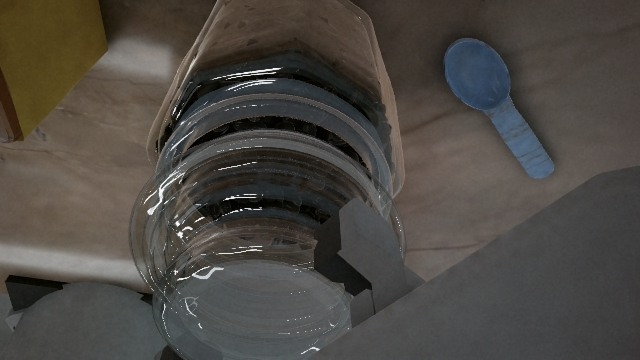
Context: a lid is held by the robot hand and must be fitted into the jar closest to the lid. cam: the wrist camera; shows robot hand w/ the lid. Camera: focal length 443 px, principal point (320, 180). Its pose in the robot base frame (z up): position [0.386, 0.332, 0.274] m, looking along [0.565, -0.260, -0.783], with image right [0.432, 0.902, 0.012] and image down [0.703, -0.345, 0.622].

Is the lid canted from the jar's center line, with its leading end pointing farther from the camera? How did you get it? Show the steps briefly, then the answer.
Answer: Leading end at (273, 223)
30 mm back along its center line: (265, 283)
If it were straight, that would be at (266, 288)
The difference has a component of 4.7 px closer to the camera
At about 1.97 px/mm, that's 4.7 / 1.97 = 2.4 mm
Its rear end leans asin(2.4 / 30) = 5° that way, so its leading end points farther from the camera
=> Yes

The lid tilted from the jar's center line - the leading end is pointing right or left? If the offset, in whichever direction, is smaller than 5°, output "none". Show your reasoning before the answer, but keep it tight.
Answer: Leading end at (273, 223)
30 mm back along its center line: (265, 283)
If it were straight, that would be at (266, 288)
The difference has a component of 1.4 px left
At about 3.14 px/mm, that's 1.4 / 3.14 = 0.4 mm
Its rear end leans asin(0.4 / 30) = 1° that way, so its leading end points right
=> none

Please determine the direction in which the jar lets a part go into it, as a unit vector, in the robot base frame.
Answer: [0.00, 0.00, -1.00]

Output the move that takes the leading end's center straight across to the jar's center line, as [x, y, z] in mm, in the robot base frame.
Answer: [3.6, -2.4, 0.0]

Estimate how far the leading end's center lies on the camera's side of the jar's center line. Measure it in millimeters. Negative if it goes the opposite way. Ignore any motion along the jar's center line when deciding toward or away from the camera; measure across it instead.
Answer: +4.4

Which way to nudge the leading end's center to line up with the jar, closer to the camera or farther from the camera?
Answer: Farther

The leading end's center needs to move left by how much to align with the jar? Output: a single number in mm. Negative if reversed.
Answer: 0.0

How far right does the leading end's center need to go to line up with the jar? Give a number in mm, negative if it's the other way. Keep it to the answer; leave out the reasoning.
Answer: 0.0

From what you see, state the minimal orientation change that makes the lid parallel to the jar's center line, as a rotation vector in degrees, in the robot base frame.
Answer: [2, 4, 0]

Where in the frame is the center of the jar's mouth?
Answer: (274, 207)

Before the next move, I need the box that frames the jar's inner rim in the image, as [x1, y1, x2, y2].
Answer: [167, 116, 378, 274]

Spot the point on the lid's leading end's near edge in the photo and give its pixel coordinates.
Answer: (283, 127)

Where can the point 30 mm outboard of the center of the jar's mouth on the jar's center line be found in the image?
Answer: (269, 264)

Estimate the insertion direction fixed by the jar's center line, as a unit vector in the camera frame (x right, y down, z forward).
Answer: [-0.01, -0.62, 0.78]

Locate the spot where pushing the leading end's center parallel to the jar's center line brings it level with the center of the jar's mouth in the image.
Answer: (275, 199)

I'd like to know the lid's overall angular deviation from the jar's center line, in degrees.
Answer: 5
